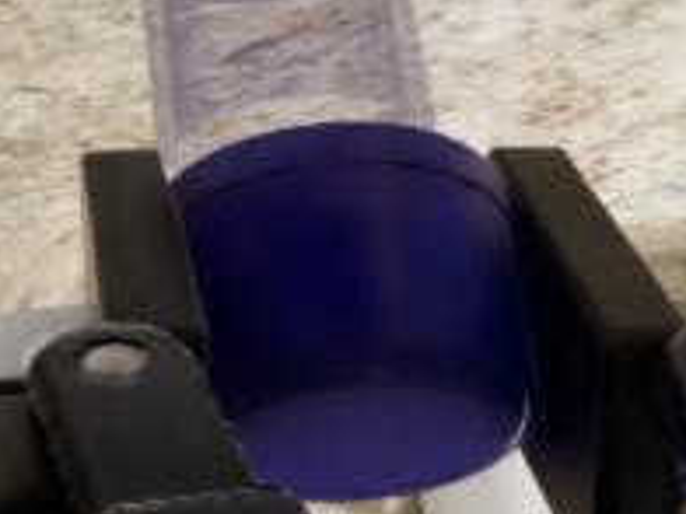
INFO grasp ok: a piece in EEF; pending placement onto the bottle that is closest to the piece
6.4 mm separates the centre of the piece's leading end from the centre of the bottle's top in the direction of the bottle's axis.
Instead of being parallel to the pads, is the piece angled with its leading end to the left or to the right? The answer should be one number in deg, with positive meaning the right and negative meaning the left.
-0.1

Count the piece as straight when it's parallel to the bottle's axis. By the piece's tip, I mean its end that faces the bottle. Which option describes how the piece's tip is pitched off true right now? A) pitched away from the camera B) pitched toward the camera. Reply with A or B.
A

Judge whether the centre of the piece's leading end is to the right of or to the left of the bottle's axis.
right

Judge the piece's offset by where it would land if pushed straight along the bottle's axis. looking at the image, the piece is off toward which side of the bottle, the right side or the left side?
the right side
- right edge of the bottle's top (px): [438, 121]
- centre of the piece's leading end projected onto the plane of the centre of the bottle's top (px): [314, 142]
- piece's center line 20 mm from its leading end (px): [354, 424]
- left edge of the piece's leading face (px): [151, 229]

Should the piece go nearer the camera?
Yes

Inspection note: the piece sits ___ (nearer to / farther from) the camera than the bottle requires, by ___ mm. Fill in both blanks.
Farther from, 1.7 mm
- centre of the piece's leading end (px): [324, 210]
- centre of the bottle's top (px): [295, 138]
